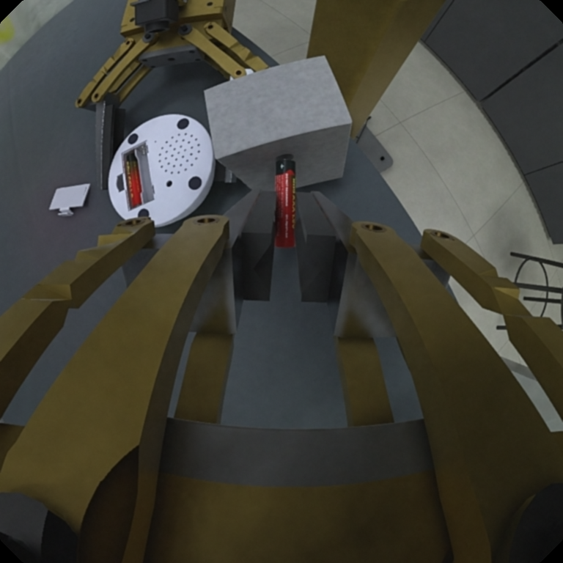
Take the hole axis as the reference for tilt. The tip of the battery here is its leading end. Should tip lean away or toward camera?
away
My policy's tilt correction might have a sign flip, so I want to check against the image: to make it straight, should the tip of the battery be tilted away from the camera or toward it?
The tip should be tilted away from the camera.
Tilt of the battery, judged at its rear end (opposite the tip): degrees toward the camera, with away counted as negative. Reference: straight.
-9.2°
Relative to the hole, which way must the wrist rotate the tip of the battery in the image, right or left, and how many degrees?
Left, 14.1 degrees
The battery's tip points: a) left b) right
b
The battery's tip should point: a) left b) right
a
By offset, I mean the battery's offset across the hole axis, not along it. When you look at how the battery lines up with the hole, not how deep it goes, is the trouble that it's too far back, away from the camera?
No
